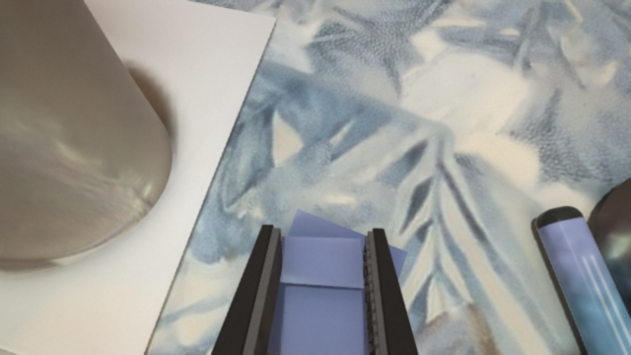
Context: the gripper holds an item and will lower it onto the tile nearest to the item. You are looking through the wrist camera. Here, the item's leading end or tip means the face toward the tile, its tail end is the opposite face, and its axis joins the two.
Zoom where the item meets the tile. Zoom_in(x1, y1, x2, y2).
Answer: zoom_in(190, 45, 500, 355)
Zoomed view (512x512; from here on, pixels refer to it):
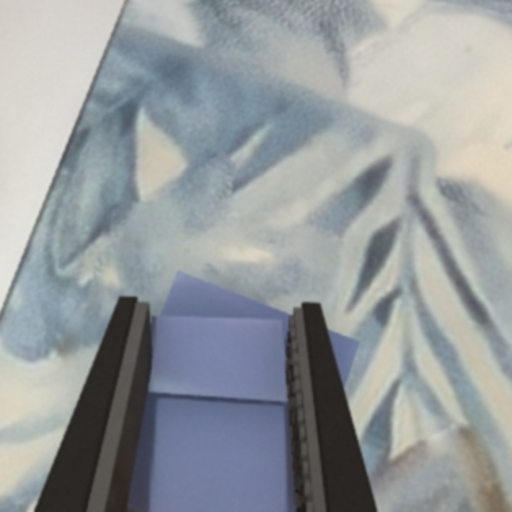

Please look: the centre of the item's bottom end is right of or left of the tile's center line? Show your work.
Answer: Leading end at (219, 358), tile at (230, 410)
Gap along the axis ≈ 9.9 mm
Pushed straight on, it lands at (220, 364)
Its miss has a component of 9.1 px left
Scale that way ≈ 3.69 px/mm
Offset = 9.1 / 3.69 = 2.5 mm
So: left

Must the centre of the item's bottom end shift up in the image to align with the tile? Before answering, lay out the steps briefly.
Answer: Leading end at (219, 358), tile at (230, 410)
Gap along the axis ≈ 9.9 mm
Pushed straight on, it lands at (220, 364)
Its miss has a component of 46.6 px up in the image
Scale that way ≈ 3.8 px/mm
Offset = 46.6 / 3.8 = 12.3 mm
So: no
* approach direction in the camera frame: [0.04, 0.35, 0.93]
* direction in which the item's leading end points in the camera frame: [0.04, 0.33, 0.94]
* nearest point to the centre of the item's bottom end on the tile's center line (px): (229, 408)
